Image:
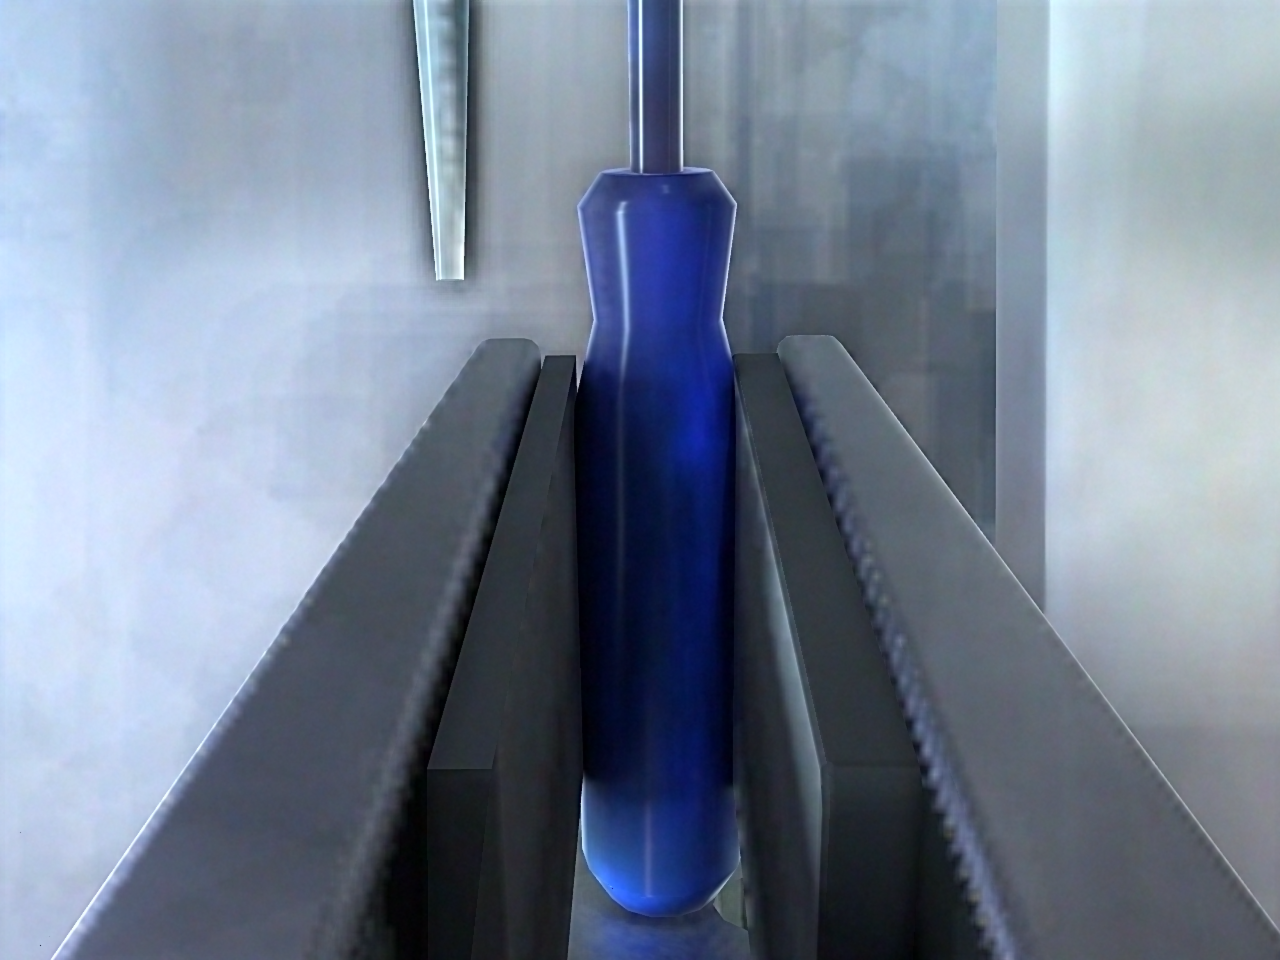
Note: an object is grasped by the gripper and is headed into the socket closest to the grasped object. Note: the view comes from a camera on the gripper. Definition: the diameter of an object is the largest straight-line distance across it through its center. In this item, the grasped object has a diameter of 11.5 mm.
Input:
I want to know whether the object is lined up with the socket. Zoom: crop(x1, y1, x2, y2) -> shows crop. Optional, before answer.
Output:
crop(240, 280, 910, 950)
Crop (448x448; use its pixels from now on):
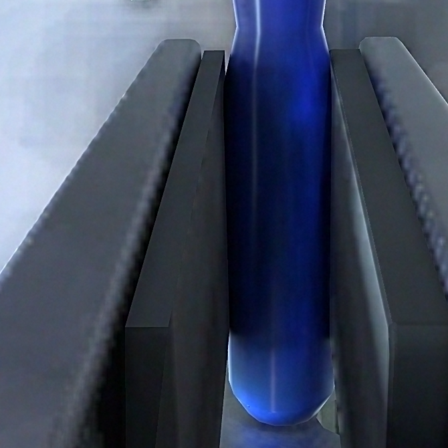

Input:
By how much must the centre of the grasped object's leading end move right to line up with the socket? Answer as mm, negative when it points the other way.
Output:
+10

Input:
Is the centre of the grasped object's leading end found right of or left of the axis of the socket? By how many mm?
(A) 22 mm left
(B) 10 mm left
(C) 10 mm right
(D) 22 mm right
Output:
B

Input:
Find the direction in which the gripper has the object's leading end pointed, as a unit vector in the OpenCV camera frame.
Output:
[0.01, 0.95, 0.31]

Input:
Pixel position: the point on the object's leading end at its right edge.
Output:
(328, 404)

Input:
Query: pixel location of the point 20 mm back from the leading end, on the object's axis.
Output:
(281, 232)

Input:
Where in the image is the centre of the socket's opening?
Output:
(375, 416)

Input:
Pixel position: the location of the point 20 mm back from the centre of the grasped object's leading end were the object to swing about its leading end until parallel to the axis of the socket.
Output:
(279, 219)

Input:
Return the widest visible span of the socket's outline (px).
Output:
119

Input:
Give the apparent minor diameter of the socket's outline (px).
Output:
45

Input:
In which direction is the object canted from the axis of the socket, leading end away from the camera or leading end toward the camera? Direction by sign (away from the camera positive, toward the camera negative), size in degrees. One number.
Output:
+13

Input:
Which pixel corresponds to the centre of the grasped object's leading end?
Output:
(282, 403)

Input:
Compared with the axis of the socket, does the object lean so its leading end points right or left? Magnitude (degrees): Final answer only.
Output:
1° left

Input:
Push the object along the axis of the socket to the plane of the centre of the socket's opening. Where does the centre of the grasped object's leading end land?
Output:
(283, 415)
